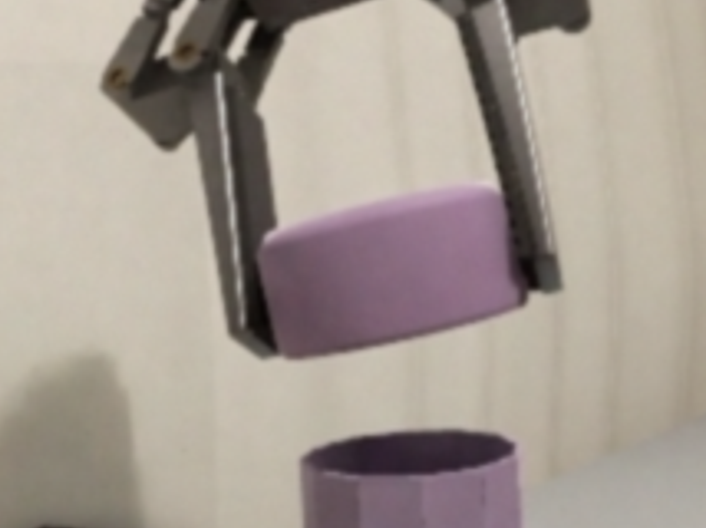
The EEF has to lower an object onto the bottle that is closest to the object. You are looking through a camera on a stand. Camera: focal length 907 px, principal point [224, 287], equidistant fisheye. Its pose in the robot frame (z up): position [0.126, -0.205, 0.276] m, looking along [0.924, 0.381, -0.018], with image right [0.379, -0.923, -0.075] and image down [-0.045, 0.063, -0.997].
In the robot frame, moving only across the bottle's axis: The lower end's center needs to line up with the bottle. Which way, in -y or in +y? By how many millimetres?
+y, 0.1 mm

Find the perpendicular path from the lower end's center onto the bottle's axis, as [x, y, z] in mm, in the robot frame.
[0.3, 0.1, 0.0]

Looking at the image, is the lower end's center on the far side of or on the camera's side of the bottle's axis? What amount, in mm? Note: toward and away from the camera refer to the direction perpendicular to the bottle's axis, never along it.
Unclear from this view: probably between 10.0 mm to the camera's side and 5.0 mm to the far side. A closer look or another angle would help.

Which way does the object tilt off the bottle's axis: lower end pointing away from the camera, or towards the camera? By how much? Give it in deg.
Towards, 1 degree

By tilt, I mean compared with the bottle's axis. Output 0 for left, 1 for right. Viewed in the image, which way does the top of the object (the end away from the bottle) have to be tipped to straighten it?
1

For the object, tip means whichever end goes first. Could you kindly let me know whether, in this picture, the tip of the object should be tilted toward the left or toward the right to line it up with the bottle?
The tip should be tilted toward the left.

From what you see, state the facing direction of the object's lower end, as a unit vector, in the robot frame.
[0.02, -0.16, -0.99]

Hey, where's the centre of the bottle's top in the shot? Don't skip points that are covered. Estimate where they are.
[412, 451]

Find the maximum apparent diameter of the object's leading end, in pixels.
256 px

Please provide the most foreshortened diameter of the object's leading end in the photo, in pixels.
17 px

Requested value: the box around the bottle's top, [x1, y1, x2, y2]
[300, 430, 522, 478]

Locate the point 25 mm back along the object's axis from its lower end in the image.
[379, 218]

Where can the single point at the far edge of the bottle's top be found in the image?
[411, 430]

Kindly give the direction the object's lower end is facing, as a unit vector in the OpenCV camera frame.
[0.23, 0.97, -0.03]

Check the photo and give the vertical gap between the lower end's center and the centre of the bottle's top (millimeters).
27.0 mm

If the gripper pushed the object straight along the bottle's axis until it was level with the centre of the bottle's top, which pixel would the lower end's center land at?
[412, 452]

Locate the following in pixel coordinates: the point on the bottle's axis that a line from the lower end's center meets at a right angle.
[405, 330]
